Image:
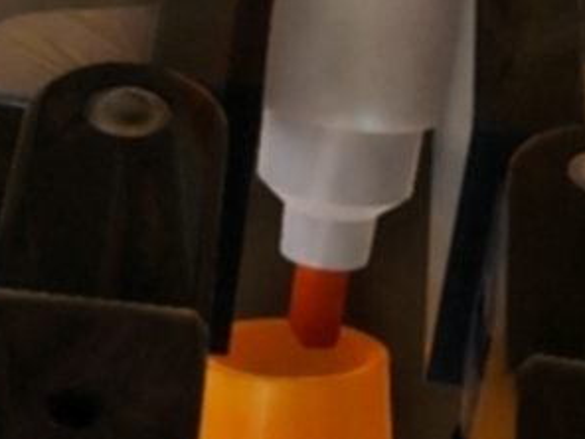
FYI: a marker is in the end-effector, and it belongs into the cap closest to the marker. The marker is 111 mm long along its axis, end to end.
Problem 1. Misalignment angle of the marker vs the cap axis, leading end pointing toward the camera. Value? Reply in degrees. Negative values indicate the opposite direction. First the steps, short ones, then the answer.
Leading end at (311, 340)
20 mm back along its center line: (347, 94)
If it were straight, that would be at (323, 89)
The difference has a component of 2.6 px toward the camera
At about 2.68 px/mm, that's 2.6 / 2.68 = 1.0 mm
Its rear end leans asin(1.0 / 20) = 3° that way, so its leading end points away from the camera
Final answer: -3

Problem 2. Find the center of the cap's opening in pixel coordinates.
(288, 348)

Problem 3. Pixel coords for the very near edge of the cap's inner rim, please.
(286, 375)

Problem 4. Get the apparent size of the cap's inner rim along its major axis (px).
164 px

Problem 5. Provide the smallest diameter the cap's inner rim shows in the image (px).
51 px

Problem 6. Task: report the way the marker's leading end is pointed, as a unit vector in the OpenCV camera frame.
[-0.14, 0.97, 0.19]

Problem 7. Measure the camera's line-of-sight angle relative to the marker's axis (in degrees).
70°

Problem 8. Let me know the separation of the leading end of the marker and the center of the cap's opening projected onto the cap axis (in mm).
0.6 mm

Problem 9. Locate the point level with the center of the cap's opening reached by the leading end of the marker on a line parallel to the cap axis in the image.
(311, 347)

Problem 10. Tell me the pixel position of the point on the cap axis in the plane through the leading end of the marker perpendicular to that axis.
(288, 341)
